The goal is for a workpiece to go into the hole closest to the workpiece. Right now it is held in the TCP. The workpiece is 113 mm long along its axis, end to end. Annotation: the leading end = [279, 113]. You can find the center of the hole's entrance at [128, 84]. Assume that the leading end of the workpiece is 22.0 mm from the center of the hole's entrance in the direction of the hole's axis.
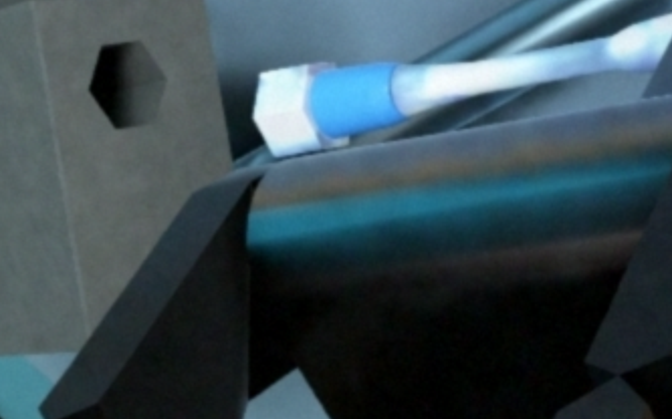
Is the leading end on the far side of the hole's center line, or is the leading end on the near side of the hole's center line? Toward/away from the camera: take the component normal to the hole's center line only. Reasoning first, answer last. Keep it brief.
Leading end at [279, 113], hole at [128, 84]
Gap along the axis ≈ 22.0 mm
Pushed straight in, it lands at [152, 139]
Its miss has a component of 11.8 px to the far side
Scale that way ≈ 7.63 px/mm
Offset = 11.8 / 7.63 = 1.5 mm
Answer: Far side
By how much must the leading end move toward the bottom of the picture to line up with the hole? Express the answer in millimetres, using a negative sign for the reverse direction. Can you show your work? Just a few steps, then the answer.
Leading end at [279, 113], hole at [128, 84]
Gap along the axis ≈ 22.0 mm
Pushed straight in, it lands at [152, 139]
Its miss has a component of 58.2 px toward the bottom of the picture
Scale that way ≈ 9.34 px/mm
Offset = 58.2 / 9.34 = 6.2 mm
Answer: -6.2
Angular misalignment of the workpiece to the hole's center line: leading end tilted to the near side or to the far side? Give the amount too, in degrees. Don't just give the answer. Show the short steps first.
If it were straight, the workpiece would be seen about 39° from end-on
It's seen about 55° from end-on
Its back end leans 55 - 39 = 16° to the far side, so its leading end points to the near side
Answer: Near side, 16 deg
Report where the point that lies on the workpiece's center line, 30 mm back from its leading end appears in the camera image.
[550, 64]
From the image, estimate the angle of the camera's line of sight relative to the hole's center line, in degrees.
35 deg
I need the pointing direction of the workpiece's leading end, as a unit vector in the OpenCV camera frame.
[-0.77, 0.16, 0.62]
